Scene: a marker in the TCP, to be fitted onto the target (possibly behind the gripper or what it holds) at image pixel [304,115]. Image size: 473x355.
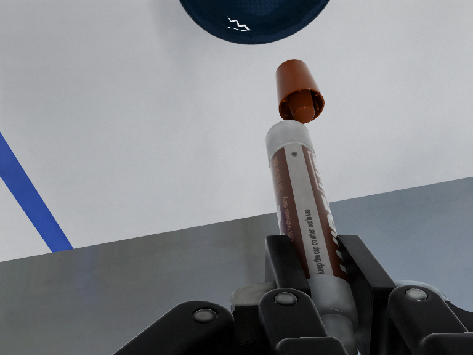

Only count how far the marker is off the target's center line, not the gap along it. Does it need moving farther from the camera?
No.
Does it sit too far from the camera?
Yes.
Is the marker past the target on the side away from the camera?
Yes
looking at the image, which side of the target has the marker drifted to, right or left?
left
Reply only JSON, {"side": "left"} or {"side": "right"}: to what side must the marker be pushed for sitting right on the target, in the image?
{"side": "right"}
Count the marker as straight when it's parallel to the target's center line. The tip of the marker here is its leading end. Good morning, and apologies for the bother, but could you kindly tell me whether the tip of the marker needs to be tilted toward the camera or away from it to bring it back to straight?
Toward
